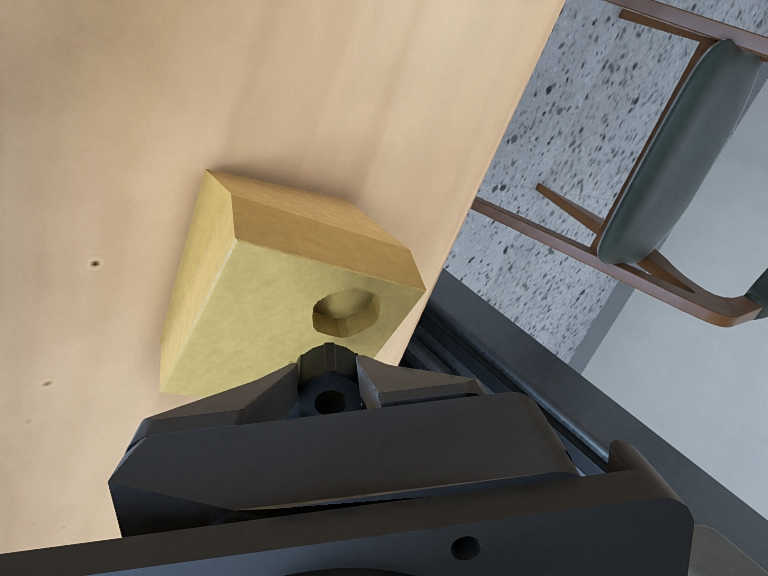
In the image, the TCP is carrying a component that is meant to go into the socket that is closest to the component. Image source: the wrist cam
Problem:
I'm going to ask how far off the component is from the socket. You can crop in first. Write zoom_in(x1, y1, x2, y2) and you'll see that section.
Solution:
zoom_in(200, 280, 420, 500)
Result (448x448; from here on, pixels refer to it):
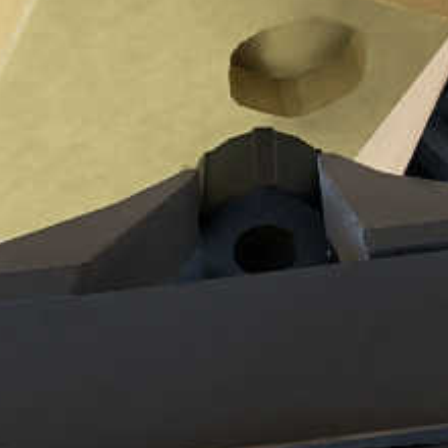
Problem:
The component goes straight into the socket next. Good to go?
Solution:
Not yet. Swing the component's rear end 5° right and 16° to the far side, pivoting on its leading end. Move the component 10 mm right. Then guide it straight in.
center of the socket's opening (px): [298, 68]
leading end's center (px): [263, 181]
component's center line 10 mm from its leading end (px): [264, 224]
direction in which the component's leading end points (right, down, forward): [-0.11, -0.49, 0.86]
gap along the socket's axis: 20 mm
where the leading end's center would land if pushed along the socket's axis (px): [242, 84]
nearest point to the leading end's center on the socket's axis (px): [323, 163]
